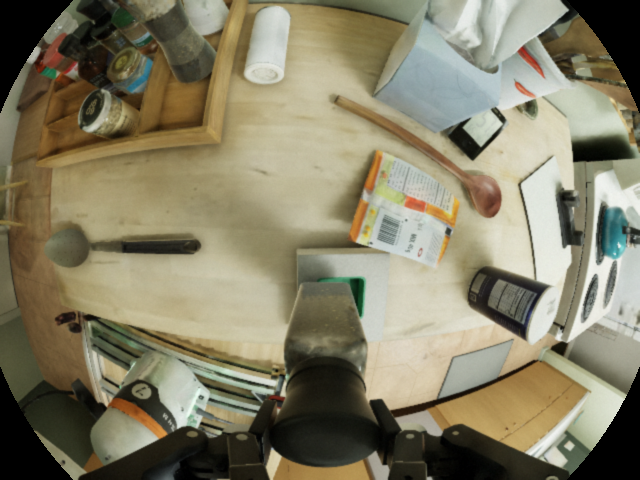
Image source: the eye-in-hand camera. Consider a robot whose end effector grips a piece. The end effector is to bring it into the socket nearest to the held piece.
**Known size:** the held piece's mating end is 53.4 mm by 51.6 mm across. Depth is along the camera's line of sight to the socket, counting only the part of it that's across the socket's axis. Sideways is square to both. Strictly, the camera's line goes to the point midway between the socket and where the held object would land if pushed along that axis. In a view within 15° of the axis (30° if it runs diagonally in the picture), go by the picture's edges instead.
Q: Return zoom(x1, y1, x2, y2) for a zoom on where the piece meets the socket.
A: zoom(270, 240, 480, 450)
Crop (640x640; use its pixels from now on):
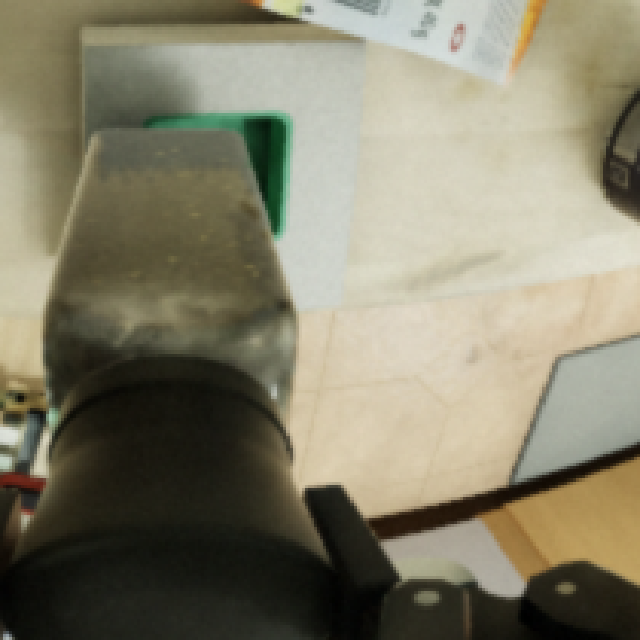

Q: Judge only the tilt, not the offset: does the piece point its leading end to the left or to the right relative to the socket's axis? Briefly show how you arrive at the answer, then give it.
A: Leading end at (167, 194)
50 mm back along its center line: (167, 262)
If it were straight, that would be at (190, 259)
The difference has a component of 22.5 px to the left
At about 3.41 px/mm, that's 22.5 / 3.41 = 6.6 mm
Its rear end leans asin(6.6 / 50) = 8° that way, so its leading end points to the right
Answer: Right

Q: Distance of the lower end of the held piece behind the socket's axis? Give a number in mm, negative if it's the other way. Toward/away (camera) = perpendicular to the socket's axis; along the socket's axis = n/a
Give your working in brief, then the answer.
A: Leading end at (167, 194), socket at (216, 183)
Gap along the axis ≈ 16.8 mm
Pushed straight in, it lands at (160, 176)
Its miss has a component of 28.3 px toward the viewer
Scale that way ≈ 2.38 px/mm
Offset = 28.3 / 2.38 = 11.9 mm
Answer: -11.9

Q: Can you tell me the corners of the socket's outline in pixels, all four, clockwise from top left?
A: (146, 120), (287, 115), (279, 238), (145, 247)

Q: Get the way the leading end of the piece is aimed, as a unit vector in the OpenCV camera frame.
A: [0.02, -0.15, 0.99]

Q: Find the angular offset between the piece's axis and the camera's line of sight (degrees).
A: 24°
